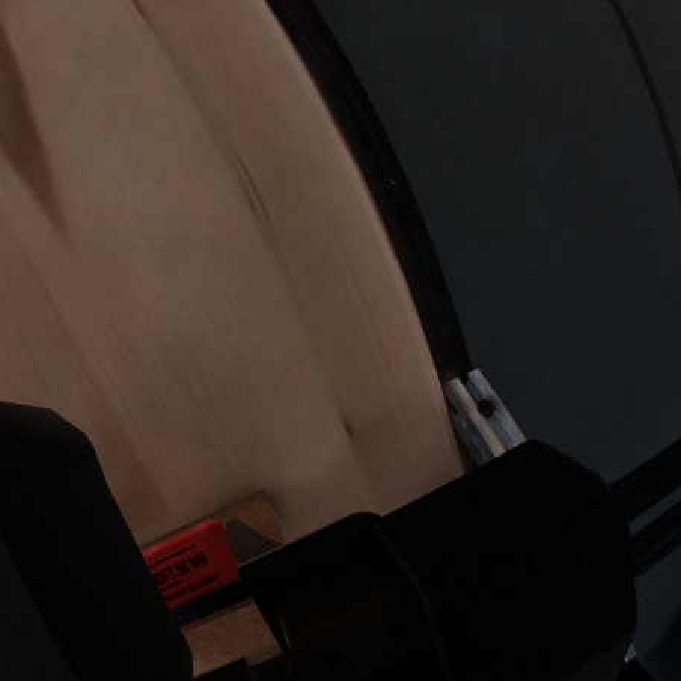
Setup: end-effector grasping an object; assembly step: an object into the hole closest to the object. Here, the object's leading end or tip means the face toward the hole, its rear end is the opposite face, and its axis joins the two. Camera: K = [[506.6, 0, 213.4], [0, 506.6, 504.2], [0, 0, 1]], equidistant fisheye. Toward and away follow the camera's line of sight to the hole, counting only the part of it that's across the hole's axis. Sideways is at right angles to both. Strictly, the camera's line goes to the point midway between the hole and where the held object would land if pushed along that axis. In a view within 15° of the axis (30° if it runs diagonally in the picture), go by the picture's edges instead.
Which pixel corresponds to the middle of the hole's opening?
[197, 609]
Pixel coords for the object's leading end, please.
[188, 593]
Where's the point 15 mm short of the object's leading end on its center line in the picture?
[166, 559]
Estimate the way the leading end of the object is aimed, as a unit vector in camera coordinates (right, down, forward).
[0.45, 0.83, 0.33]
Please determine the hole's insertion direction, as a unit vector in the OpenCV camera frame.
[0.43, 0.80, 0.41]
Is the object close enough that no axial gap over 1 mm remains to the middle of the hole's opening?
no
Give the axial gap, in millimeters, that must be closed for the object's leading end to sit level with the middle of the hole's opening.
7 mm
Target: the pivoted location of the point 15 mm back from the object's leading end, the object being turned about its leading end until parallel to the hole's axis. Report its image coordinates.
[167, 560]
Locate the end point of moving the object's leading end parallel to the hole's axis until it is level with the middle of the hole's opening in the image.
[197, 609]
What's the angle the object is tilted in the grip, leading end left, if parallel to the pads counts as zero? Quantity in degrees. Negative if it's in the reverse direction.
0
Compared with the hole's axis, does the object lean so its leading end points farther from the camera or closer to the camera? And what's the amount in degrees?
5° closer
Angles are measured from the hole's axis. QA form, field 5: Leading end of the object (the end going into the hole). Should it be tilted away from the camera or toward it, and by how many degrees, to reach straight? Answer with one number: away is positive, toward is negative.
5°
